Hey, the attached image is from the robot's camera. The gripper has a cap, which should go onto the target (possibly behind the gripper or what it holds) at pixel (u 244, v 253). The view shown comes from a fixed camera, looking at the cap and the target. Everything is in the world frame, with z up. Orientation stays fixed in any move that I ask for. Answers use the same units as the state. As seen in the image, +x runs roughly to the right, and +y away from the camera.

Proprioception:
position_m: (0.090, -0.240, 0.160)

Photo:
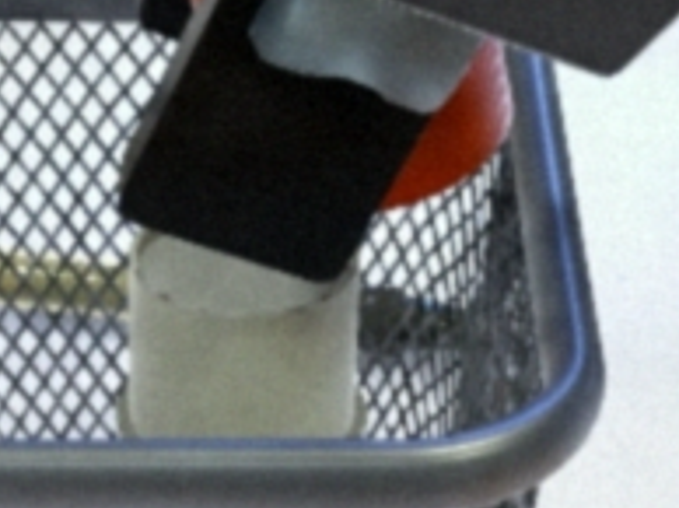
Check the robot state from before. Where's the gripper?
(0.090, -0.240, 0.160)
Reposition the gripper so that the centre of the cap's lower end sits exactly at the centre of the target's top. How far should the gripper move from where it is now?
(-0.013, 0.009, -0.021)
